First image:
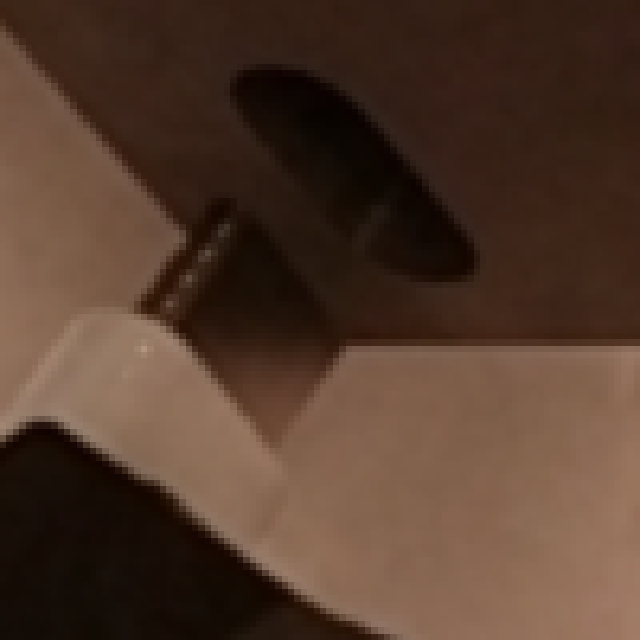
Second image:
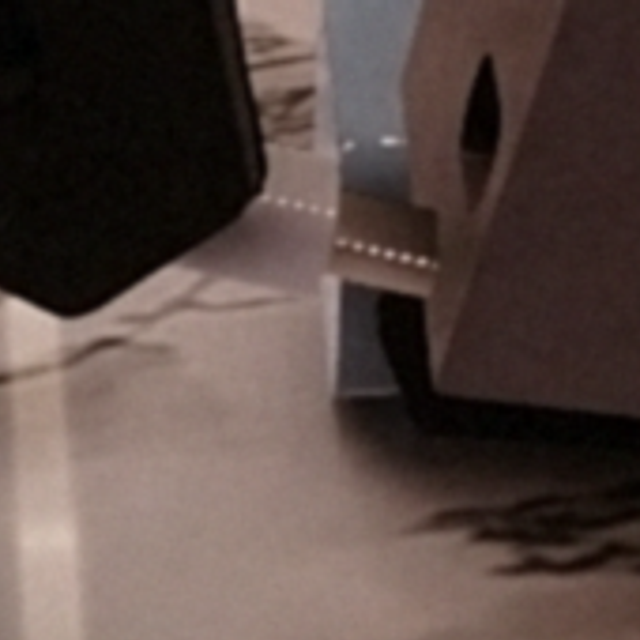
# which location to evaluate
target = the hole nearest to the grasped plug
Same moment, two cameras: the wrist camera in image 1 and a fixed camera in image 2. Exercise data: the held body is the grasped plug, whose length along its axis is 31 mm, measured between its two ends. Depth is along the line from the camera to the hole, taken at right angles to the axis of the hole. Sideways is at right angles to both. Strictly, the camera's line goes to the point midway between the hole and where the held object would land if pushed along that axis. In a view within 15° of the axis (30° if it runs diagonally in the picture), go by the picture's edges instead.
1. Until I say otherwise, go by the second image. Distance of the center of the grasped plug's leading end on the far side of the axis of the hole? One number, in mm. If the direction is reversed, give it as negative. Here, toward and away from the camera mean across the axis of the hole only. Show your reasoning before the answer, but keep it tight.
The second image: leading end at (432, 253), hole at (479, 133)
The first image: leading end at (278, 274), hole at (353, 176)
Let g be the gap along the axis, d the offset away from the second image's camera, and s the offset downward in the second image
s ≈ 7.6 mm
In the second image it looks 1.4 mm out along the axis: 0.98 g + 0.21 d - 0.01 s = 1.4
In the first image it looks -0.3 mm across the axis (right is positive): -1.0 d - 0.01 s = -0.3
Solving: g = 1.5 mm, d = 0.2 mm
Final answer: 0.2
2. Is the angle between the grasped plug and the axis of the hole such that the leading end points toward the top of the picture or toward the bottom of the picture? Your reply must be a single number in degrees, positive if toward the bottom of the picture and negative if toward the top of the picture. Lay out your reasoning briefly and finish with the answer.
Leading end at (432, 253)
10 mm back along its center line: (284, 219)
If it were straight, that would be at (281, 236)
The difference has a component of 17.0 px toward the top of the picture
At about 16.09 px/mm, that's 17.0 / 16.09 = 1.1 mm
Its back end leans asin(1.1 / 10) = 6° that way, so its leading end points toward the bottom of the picture
Final answer: 6
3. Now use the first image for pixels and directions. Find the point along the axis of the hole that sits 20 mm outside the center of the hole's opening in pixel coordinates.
(66, 604)
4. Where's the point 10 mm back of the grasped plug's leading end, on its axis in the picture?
(148, 463)
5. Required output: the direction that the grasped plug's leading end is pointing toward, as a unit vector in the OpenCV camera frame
[0.50, -0.62, 0.61]
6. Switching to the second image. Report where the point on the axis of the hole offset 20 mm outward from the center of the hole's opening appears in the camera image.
(171, 99)
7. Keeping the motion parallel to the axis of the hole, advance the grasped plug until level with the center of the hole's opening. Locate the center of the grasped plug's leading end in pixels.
(454, 256)
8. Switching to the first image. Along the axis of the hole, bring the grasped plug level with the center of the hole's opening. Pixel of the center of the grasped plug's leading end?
(297, 246)
